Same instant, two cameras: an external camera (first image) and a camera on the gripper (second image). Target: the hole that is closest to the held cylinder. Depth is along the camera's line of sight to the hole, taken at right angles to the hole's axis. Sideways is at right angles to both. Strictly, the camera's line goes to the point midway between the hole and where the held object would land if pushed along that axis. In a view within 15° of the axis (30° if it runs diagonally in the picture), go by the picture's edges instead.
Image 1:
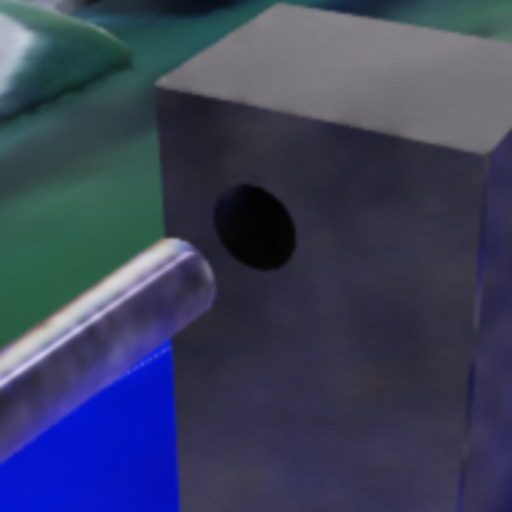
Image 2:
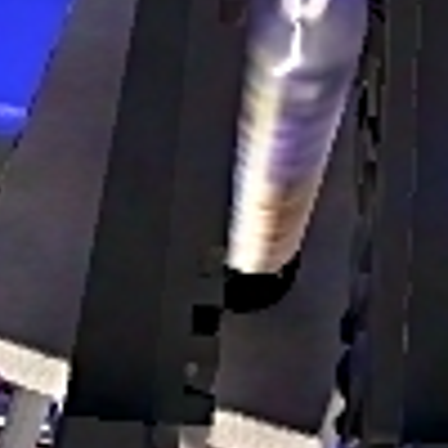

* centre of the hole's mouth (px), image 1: (254, 228)
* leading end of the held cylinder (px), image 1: (184, 274)
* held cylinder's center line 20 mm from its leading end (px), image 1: (77, 350)
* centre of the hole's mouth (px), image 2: (245, 260)
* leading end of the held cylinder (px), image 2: (254, 227)
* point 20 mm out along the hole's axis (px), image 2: (232, 208)
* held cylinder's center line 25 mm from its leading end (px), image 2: (271, 148)
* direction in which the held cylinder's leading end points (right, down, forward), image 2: [0.03, 0.48, 0.87]
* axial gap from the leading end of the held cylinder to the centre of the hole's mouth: 14.2 mm
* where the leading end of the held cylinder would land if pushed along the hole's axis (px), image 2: (262, 263)
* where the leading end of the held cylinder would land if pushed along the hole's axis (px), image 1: (241, 226)

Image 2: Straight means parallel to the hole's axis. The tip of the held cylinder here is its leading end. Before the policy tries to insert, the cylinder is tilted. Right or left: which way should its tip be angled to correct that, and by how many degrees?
Right, 7 degrees

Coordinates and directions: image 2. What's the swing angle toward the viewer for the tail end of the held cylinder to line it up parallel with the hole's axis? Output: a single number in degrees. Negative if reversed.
-1

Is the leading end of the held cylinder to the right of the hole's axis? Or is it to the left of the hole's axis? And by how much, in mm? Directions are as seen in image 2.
1.9 mm right

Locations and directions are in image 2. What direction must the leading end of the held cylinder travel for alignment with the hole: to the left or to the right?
left

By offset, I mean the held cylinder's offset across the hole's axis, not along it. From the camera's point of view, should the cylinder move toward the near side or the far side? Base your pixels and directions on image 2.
Toward the far side.

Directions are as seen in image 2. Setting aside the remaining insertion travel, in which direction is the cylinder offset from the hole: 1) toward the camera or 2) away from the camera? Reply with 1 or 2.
1

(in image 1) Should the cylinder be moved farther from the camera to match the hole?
No
